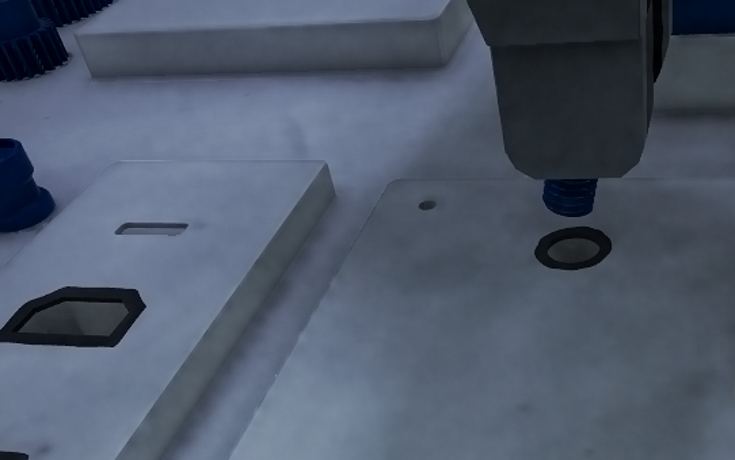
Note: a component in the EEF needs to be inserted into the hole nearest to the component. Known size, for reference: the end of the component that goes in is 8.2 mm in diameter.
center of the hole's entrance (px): [573, 247]
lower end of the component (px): [567, 203]
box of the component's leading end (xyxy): [541, 189, 593, 217]
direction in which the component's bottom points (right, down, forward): [-0.09, 0.71, 0.70]
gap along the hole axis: 8.1 mm
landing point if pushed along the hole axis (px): [570, 247]
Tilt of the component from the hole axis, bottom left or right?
left
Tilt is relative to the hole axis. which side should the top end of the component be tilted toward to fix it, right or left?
left
